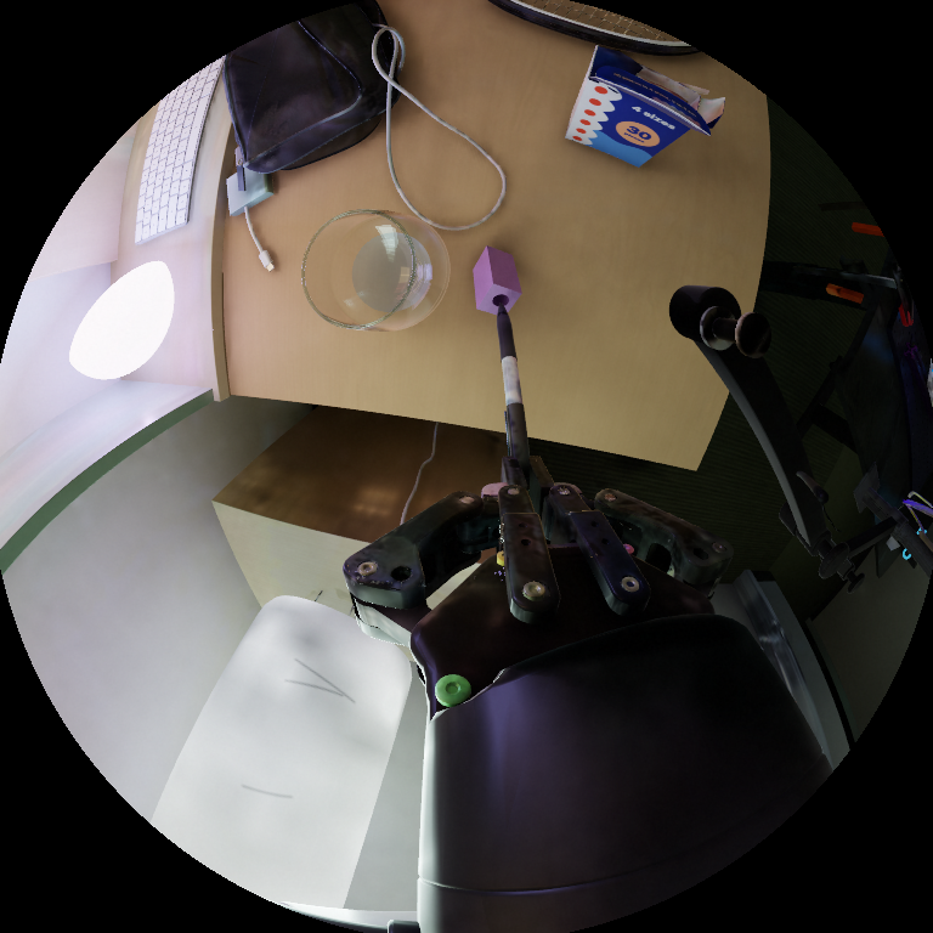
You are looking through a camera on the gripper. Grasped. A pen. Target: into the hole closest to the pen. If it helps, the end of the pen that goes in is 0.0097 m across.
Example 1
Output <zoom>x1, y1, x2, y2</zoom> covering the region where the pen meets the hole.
<zoom>410, 230, 540, 360</zoom>
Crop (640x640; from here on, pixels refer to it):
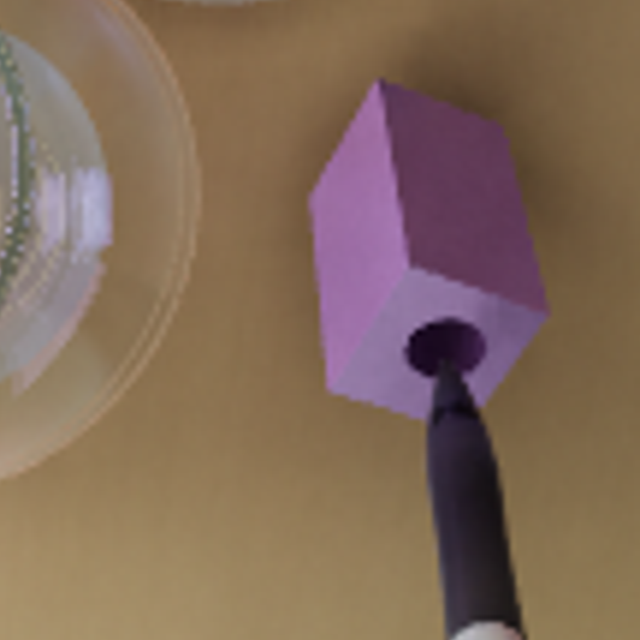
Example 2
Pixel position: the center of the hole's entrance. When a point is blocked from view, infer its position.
(445,349)
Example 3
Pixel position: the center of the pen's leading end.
(446,361)
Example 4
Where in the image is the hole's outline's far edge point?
(450,379)
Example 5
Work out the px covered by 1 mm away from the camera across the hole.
5.3
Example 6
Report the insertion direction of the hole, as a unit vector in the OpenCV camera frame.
[-0.04, -0.93, 0.36]
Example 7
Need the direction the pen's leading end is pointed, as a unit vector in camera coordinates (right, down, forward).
[-0.04, -0.95, 0.32]
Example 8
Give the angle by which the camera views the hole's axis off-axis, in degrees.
41
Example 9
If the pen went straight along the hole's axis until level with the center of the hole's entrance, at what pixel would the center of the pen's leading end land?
(444,351)
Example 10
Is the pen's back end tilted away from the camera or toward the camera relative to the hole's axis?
Away
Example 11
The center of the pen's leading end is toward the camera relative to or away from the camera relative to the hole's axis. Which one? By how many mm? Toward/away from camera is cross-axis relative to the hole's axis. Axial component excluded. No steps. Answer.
0.3 mm away
